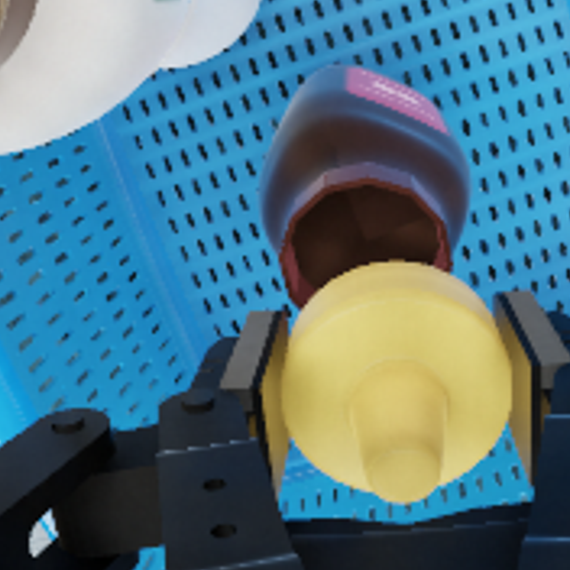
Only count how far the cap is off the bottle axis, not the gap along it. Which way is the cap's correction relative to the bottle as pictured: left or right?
Left
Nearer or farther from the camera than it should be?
farther
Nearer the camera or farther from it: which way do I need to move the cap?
Nearer the camera.
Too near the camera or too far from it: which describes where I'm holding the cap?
Too far from it.
